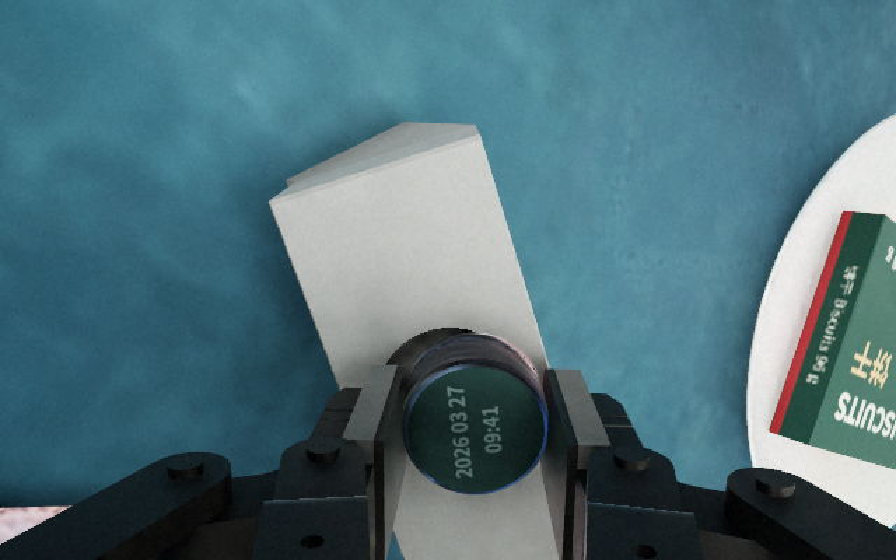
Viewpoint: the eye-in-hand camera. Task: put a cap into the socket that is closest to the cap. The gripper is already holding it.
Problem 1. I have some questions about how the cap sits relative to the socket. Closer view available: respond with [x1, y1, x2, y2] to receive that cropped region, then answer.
[260, 140, 650, 530]
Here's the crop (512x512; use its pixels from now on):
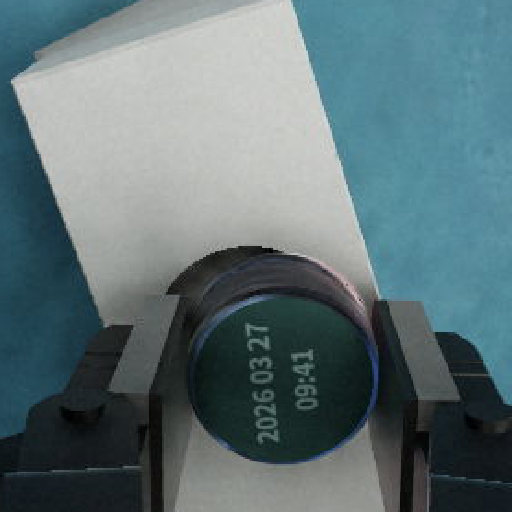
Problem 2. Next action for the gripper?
Move the cap 4.9 mm left. Then guide it straight in.
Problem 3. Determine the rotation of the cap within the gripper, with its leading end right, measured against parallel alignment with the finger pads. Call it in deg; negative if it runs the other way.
-2
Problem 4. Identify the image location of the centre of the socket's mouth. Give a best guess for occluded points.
[249, 335]
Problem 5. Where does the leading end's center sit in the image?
[280, 337]
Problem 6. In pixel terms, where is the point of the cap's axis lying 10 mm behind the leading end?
[282, 364]
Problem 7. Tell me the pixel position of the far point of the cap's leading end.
[283, 418]
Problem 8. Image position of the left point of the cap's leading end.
[190, 340]
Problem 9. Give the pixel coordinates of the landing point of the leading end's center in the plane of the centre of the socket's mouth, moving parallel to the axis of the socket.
[280, 334]
